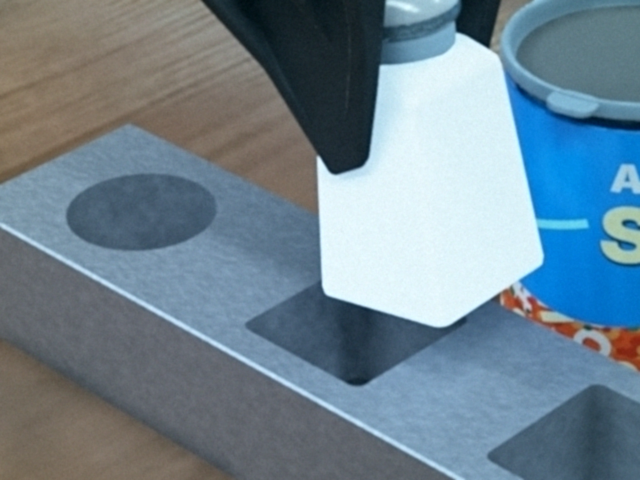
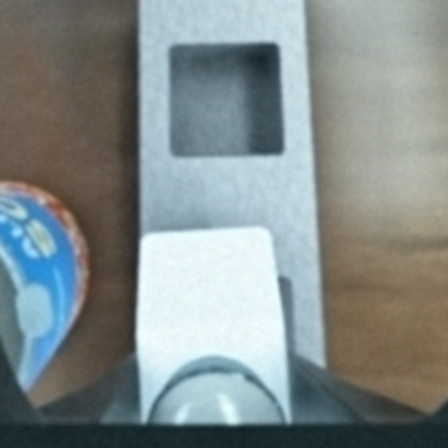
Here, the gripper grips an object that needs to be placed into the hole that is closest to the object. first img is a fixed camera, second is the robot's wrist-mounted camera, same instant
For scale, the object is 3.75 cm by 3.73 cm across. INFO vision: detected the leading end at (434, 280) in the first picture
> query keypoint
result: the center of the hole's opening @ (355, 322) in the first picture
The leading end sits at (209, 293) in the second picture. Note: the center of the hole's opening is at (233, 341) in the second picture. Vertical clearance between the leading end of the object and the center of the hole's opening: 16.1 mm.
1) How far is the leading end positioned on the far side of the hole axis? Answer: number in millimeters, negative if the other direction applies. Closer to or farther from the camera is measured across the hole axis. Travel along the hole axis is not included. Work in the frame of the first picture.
-7.2

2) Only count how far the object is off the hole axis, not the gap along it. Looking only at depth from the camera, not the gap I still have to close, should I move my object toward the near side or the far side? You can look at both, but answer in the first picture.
Toward the far side.

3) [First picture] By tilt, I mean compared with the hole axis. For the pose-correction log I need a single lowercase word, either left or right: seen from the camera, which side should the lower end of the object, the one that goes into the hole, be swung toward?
left

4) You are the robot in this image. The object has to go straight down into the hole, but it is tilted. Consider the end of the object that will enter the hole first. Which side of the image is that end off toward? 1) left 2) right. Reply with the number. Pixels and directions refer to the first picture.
2

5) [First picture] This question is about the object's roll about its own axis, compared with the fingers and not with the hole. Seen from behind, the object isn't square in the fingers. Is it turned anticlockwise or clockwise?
anticlockwise

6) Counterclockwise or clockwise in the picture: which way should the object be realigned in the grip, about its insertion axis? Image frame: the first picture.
clockwise

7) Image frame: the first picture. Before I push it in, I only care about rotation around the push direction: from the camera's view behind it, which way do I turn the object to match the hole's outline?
Clockwise

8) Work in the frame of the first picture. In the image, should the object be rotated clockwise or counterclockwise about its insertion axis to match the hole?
clockwise

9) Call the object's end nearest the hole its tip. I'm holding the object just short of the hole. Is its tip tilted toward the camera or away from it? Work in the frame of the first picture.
Toward the camera.

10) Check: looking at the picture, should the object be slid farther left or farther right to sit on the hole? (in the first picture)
Farther left

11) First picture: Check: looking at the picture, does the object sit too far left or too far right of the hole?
Too far right
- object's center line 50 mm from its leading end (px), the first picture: (407, 78)
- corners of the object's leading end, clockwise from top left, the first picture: (320, 296), (425, 232), (547, 263), (443, 332)
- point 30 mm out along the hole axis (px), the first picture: (353, 213)
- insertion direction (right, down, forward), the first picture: [0.03, 0.85, 0.52]
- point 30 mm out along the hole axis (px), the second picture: (240, 379)
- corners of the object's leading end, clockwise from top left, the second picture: (142, 233), (267, 226), (277, 354), (150, 361)
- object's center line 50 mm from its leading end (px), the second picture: (214, 392)
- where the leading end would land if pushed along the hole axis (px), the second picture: (208, 280)
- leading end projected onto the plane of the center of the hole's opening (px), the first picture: (434, 338)

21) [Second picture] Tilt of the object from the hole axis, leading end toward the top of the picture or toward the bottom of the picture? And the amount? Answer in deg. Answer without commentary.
up, 9°

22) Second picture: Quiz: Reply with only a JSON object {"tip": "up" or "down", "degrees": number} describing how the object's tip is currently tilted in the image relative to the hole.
{"tip": "up", "degrees": 9}
